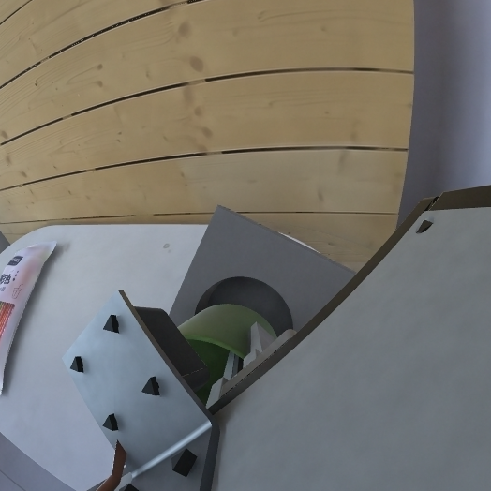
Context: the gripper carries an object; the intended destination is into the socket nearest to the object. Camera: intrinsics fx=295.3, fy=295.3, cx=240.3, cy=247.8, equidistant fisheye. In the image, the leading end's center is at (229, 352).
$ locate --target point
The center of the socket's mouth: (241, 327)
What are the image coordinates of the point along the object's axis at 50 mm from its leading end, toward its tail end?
(214, 378)
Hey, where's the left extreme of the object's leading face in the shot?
(181, 348)
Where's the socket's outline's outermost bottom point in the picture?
(241, 373)
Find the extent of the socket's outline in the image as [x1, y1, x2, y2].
[194, 276, 293, 373]
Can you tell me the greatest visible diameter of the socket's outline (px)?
101 px
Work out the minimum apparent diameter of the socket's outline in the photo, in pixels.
94 px
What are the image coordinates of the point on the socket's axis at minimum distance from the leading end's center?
(238, 330)
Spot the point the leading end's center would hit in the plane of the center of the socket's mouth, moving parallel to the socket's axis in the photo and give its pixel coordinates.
(232, 349)
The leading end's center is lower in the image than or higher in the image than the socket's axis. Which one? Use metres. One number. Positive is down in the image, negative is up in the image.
+0.0185
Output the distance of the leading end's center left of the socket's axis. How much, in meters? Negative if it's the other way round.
+0.0074
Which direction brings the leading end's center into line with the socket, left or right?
Right
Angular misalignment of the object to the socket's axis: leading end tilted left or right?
Left
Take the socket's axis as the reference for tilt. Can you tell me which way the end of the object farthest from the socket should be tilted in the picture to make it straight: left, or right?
Left
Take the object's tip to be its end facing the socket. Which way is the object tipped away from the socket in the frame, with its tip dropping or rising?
dropping
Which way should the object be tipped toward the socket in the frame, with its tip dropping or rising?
rising
